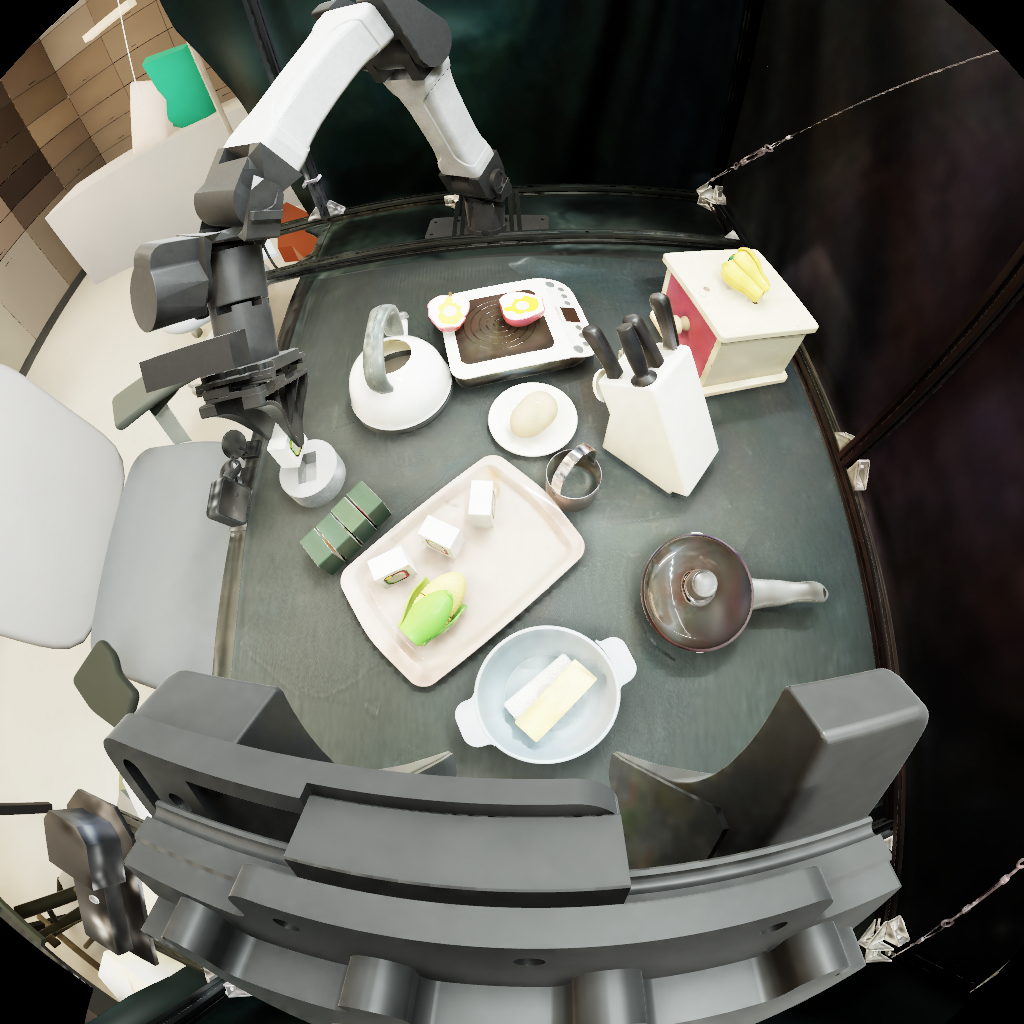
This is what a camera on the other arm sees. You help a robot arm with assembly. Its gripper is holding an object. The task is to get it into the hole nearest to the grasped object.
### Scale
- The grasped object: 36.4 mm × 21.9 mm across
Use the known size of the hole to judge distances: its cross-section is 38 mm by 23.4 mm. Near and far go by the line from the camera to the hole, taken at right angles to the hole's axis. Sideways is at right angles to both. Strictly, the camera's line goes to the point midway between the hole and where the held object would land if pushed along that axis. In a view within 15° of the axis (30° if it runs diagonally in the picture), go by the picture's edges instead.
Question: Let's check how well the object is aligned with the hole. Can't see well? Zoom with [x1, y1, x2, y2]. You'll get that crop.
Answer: [250, 400, 350, 500]
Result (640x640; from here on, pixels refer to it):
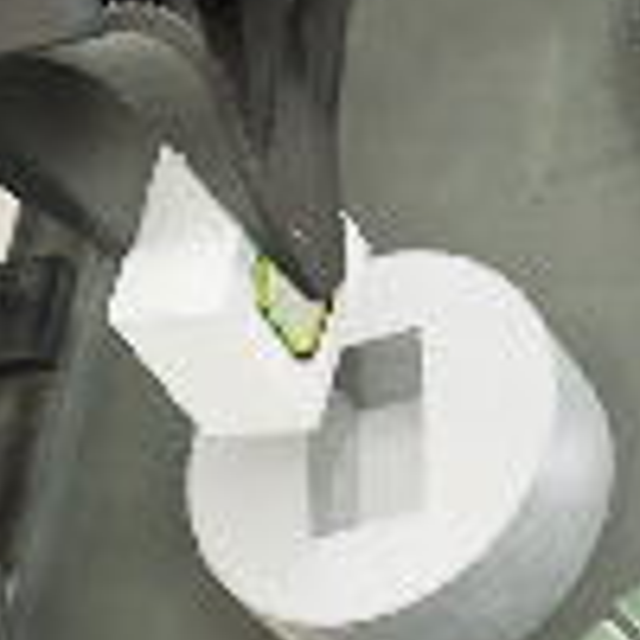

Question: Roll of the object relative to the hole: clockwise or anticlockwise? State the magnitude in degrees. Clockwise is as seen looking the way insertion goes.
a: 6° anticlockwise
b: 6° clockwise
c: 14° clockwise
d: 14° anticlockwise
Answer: c

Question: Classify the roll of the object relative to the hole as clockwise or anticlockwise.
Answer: Clockwise

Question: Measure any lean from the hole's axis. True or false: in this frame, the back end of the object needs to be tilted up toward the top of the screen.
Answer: False

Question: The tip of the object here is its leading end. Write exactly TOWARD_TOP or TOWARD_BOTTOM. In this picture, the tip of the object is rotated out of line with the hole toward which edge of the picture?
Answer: TOWARD_BOTTOM

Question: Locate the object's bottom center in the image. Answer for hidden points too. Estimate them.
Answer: (288, 341)

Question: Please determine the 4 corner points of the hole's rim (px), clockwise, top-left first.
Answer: (307, 357), (422, 323), (427, 509), (308, 541)

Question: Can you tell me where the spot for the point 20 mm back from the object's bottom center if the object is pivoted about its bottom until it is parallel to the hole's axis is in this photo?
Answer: (235, 281)

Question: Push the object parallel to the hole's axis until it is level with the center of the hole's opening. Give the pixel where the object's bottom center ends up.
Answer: (365, 428)

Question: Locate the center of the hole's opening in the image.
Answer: (365, 431)
